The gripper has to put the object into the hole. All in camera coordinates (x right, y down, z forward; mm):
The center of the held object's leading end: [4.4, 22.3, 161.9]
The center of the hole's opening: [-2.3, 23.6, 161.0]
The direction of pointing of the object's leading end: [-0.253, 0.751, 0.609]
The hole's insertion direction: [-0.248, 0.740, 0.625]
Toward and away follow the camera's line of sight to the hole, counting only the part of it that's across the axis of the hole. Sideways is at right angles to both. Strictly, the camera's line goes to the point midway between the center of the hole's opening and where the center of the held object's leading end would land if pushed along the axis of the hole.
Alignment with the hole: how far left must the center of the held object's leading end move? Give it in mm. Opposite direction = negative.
5.7
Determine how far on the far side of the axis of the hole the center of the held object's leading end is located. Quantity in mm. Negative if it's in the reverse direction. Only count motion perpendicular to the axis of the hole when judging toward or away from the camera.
3.2
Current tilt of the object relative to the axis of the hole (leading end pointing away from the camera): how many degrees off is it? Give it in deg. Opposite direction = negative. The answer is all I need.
-1
